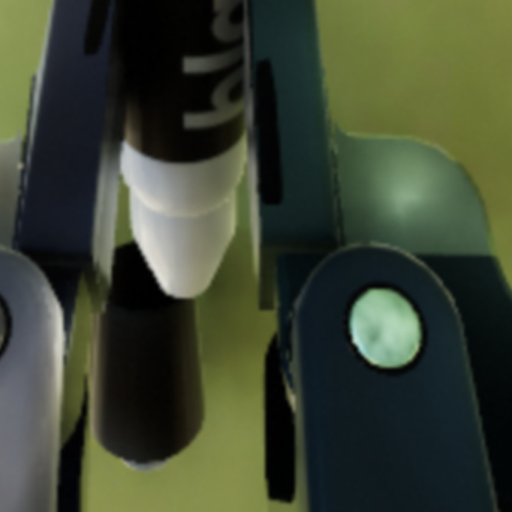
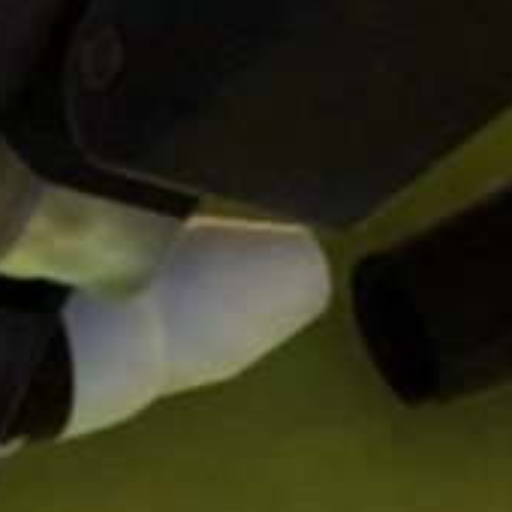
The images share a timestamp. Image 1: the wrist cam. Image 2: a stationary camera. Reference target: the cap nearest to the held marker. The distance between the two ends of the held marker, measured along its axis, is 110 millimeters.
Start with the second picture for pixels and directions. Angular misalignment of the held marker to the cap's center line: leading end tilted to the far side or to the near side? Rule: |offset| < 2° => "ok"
Far side
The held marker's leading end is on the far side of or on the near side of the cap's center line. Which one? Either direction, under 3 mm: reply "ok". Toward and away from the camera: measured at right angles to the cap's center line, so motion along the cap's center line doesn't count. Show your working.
The second picture: leading end at (305,271), cap at (397,333)
The first picture: leading end at (184,272), cap at (143,275)
Let g be the gap along the axis, d the offset away from the second picture's camera, and s the offset downward in the second picture
s ≈ -8.2 mm
In the second picture it looks 5.1 mm out along the axis: 0.92 g + 0.38 d = 5.1
In the first picture it looks 5.8 mm across the axis (right is positive): 0.8 d - 0.61 s = 5.8
Solving: g = 5.1 mm, d = 1.0 mm
=> ok
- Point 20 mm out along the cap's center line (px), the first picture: (142,156)
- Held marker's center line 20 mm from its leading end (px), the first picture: (182,164)
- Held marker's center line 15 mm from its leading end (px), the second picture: (158,310)
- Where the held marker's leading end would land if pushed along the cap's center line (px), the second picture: (355,249)
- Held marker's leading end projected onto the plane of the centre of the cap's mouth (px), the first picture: (184,304)
